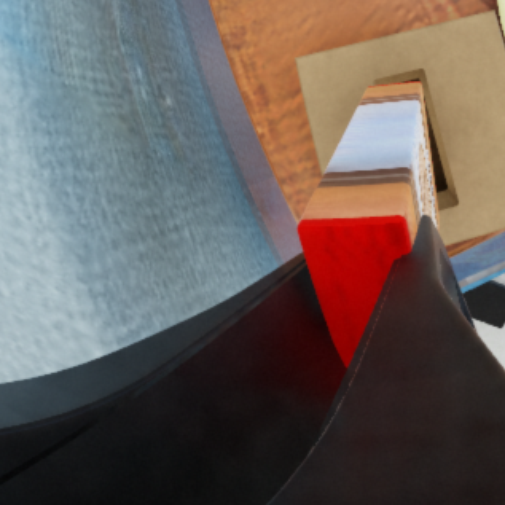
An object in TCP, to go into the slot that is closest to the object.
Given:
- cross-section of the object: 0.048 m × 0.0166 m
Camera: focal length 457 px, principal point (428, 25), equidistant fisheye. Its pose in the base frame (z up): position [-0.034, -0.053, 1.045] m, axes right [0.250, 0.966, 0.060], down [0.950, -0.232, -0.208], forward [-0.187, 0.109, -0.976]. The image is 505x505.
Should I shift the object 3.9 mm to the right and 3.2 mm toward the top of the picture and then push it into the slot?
No. Swing the object's tail end 4° to the right and 21° toward the top of the picture, pivoting on its leading end. Roll it 7° anticlockwise, as seen from its tail end. Then make that move, and push it straight in.
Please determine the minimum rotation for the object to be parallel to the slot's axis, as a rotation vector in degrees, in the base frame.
[-9, -19, 0]
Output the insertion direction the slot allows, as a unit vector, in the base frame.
[0.00, 0.00, -1.00]
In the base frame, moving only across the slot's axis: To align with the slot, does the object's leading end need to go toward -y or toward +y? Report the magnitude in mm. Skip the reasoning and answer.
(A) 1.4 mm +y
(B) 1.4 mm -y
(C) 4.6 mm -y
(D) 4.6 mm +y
D
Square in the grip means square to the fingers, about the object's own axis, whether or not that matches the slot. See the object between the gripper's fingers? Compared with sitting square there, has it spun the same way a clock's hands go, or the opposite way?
It has spun the same way as a clock's hands, by 9°.
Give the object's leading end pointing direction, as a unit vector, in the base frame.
[-0.33, 0.16, -0.93]
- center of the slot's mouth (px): (415, 143)
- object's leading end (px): (404, 155)
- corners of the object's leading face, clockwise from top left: (366, 85), (421, 79), (439, 217), (389, 221)
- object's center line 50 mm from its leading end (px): (389, 252)
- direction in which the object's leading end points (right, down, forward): [0.02, -0.15, 0.99]
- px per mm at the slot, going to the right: 2.9
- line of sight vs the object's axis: 25°
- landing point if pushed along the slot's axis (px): (404, 152)
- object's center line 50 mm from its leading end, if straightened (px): (406, 174)
